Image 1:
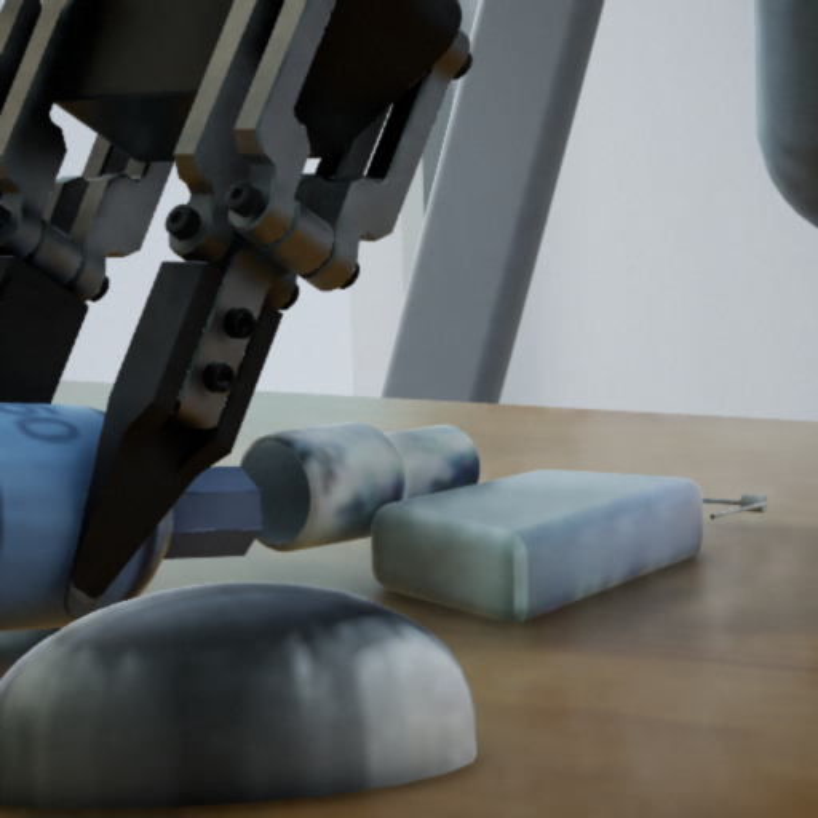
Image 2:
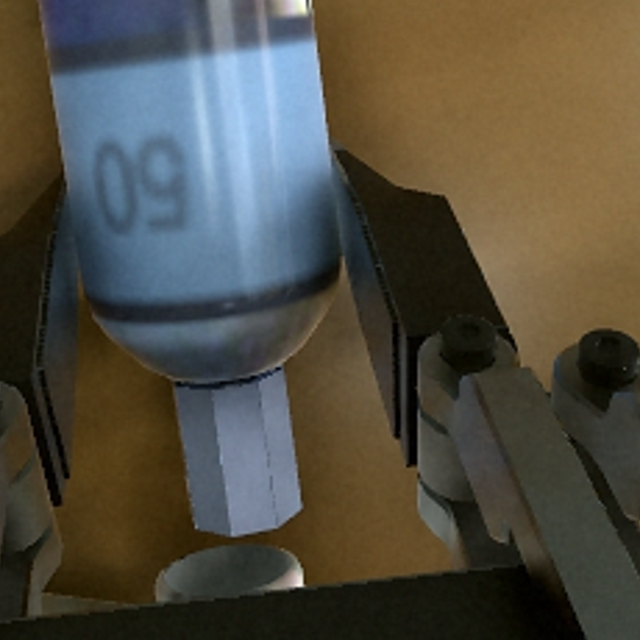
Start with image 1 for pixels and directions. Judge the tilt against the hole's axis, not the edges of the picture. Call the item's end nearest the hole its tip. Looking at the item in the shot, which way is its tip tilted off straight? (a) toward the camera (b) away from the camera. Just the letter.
b
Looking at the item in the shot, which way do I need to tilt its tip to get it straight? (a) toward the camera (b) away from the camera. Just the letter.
a
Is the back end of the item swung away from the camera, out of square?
No
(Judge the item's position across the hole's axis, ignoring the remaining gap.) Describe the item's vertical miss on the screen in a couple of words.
Too far down
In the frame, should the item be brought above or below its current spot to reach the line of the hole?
Above
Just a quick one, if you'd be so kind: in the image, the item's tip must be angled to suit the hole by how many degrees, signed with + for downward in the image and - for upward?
-6°
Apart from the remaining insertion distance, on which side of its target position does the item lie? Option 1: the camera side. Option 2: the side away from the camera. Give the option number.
2
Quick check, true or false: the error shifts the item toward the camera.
False
